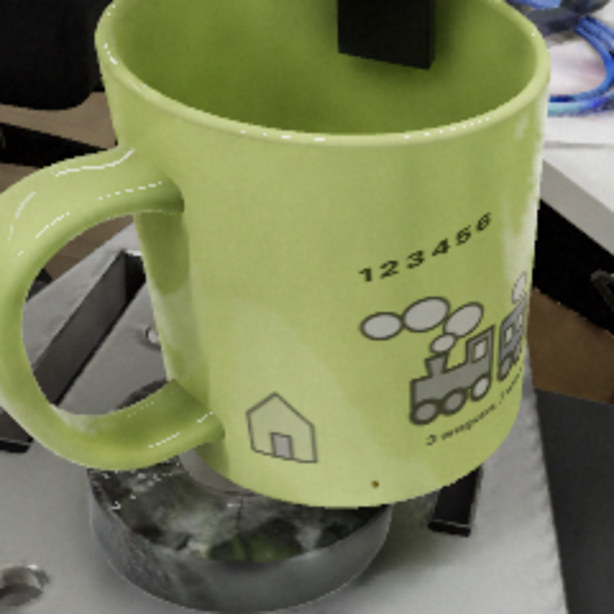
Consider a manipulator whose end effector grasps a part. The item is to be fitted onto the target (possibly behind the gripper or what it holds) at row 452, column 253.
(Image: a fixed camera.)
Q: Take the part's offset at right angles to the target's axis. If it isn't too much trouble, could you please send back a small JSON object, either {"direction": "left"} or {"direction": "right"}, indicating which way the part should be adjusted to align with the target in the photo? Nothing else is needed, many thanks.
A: {"direction": "left"}

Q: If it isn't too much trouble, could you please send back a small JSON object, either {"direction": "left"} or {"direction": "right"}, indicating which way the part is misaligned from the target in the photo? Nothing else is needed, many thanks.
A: {"direction": "right"}

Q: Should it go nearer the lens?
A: Yes

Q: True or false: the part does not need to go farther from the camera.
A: True

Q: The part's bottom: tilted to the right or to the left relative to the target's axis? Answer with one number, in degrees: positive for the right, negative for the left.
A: +8

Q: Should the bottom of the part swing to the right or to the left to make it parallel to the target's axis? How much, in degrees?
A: left, 8°

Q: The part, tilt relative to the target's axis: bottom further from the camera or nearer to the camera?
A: further

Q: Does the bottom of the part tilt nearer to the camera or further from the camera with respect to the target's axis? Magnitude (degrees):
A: further, 2°

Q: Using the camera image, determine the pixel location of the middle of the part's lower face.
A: (355, 391)

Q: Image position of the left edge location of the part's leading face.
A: (178, 390)

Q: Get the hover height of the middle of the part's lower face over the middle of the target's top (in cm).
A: 1.05 cm

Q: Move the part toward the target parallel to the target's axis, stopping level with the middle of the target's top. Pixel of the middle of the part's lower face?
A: (351, 422)

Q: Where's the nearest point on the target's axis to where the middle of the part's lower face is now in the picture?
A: (255, 420)

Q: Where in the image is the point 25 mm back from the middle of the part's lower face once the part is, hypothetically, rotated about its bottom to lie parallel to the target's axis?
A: (366, 313)
